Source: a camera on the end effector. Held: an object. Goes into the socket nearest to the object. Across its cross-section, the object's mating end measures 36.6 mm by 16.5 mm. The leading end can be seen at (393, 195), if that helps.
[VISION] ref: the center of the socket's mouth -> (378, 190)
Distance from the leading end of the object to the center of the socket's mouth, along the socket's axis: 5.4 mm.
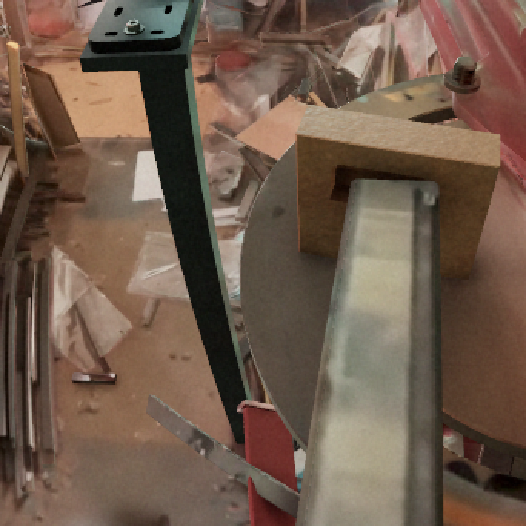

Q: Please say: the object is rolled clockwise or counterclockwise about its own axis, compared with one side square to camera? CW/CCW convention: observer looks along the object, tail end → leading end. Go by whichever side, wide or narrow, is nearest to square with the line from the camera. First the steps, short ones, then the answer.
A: Across its leading end, its midline runs from (349, 194) to (437, 196)
Square to the camera, that would run from (349, 196) to (437, 194)
So it's rolled about 4° clockwise
Final answer: Clockwise
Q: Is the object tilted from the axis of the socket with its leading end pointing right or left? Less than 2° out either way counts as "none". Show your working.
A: Leading end at (393, 195)
50 mm back along its center line: (396, 287)
If it were straight, that would be at (373, 292)
The difference has a component of 20.5 px right
At about 2.88 px/mm, that's 20.5 / 2.88 = 7.1 mm
Its tail end leans asin(7.1 / 50) = 8° that way, so its leading end points left
Final answer: Left
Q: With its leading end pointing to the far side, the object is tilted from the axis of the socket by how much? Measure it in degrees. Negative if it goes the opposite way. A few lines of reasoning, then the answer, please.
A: Leading end at (393, 195)
50 mm back along its center line: (396, 287)
If it were straight, that would be at (373, 292)
The difference has a component of 7.9 px to the near side
At about 1.7 px/mm, that's 7.9 / 1.7 = 4.6 mm
Its tail end leans asin(4.6 / 50) = 5° that way, so its leading end points to the far side
Final answer: 5
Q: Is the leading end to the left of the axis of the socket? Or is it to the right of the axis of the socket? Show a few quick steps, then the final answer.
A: Leading end at (393, 195), socket at (378, 190)
Gap along the axis ≈ 5.4 mm
Pushed straight in, it lands at (395, 186)
Its miss has a component of 15.9 px right
Scale that way ≈ 2.4 px/mm
Offset = 15.9 / 2.4 = 6.6 mm
Final answer: Right
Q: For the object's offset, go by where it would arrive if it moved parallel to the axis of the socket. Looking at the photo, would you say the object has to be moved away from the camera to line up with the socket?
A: Yes
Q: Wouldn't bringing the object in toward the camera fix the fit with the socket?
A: No
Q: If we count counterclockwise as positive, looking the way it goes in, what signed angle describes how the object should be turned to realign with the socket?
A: -2°
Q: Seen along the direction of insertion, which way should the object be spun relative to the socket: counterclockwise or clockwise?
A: It should be spun clockwise.
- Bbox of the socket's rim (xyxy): [329, 162, 430, 215]
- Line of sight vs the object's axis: 40°
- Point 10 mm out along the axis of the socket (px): (374, 206)
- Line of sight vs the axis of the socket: 44°
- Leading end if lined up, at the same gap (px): (376, 198)
